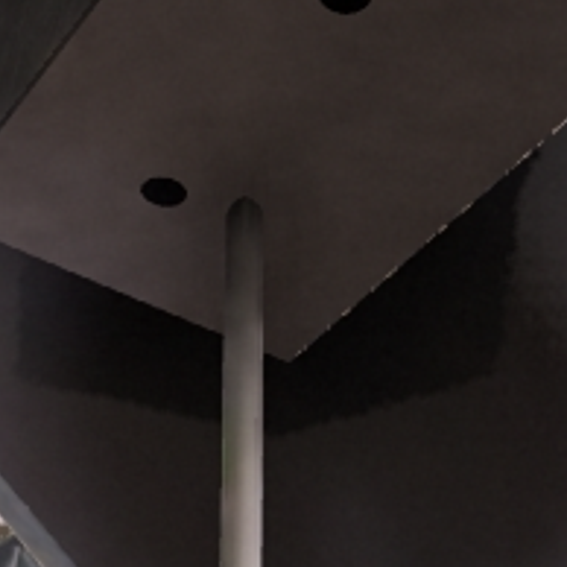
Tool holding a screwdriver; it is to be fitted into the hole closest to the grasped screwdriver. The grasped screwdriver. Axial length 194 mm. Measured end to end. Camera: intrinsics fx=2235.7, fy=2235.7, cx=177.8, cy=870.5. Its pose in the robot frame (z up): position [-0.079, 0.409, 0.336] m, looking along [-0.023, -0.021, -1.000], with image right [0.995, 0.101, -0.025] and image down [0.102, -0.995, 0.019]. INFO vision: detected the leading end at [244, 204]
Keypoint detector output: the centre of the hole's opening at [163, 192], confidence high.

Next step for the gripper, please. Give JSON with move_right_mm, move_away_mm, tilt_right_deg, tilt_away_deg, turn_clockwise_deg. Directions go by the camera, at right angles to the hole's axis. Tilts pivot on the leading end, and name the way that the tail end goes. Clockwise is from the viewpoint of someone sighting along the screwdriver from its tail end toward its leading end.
{"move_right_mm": -10.0, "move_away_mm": 3.4, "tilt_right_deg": -5, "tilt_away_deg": -1, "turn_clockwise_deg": 0}
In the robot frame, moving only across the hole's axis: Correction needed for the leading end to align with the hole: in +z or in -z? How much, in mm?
2.6 mm -z
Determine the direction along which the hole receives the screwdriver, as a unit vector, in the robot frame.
[0.00, 0.93, -0.38]
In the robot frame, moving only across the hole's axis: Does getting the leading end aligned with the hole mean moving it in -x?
Yes
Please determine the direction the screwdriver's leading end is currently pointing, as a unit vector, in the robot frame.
[-0.09, 0.93, -0.36]
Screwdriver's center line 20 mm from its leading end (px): [243, 346]
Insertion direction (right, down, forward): [0.10, -0.93, 0.36]
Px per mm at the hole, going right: 8.2
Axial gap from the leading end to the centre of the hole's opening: 2.9 mm
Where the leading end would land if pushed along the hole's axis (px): [247, 185]
